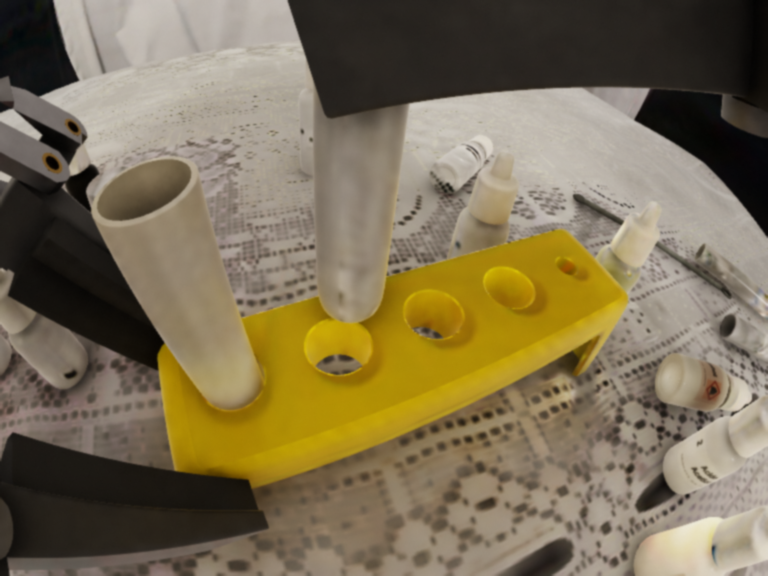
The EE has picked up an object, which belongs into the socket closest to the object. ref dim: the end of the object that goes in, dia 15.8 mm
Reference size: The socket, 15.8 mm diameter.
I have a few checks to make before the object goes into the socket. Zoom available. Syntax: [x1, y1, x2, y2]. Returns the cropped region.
[50, 10, 500, 460]
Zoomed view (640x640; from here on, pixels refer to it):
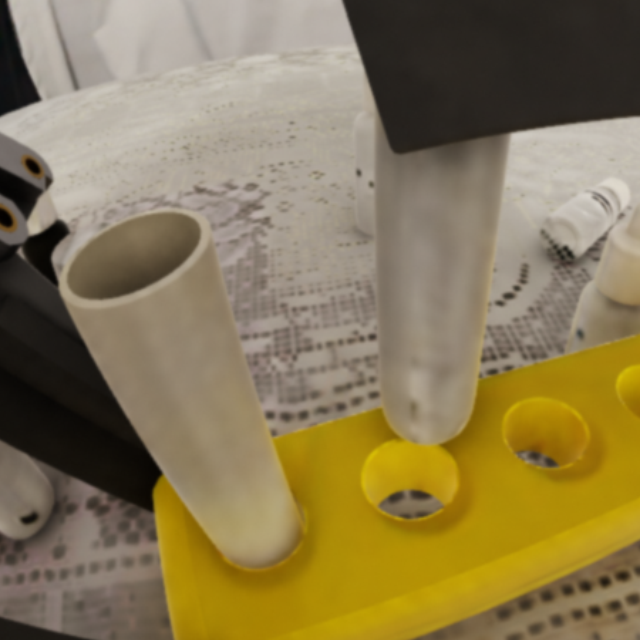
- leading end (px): [426, 422]
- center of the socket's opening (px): [410, 476]
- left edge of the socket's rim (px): [363, 475]
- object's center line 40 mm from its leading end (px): [437, 207]
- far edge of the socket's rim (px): [411, 439]
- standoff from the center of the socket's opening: 4 mm
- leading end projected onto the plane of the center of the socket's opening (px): [426, 436]

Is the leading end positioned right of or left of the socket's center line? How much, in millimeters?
right, 3 mm

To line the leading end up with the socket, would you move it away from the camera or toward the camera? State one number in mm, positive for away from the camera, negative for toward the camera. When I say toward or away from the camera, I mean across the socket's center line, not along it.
-9

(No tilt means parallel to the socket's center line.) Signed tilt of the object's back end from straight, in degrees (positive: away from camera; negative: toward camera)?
+5°

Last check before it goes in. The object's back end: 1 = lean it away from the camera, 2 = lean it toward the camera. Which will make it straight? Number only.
2
